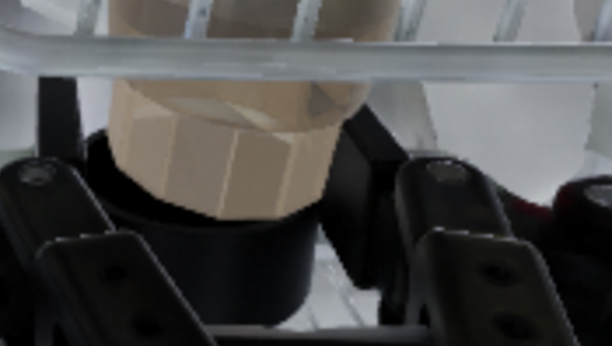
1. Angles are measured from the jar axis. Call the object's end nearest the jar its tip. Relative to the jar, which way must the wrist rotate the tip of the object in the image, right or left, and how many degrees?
Right, 8 degrees
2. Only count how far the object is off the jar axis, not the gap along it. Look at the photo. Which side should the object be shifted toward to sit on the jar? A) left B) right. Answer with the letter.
B
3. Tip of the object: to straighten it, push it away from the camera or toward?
Toward
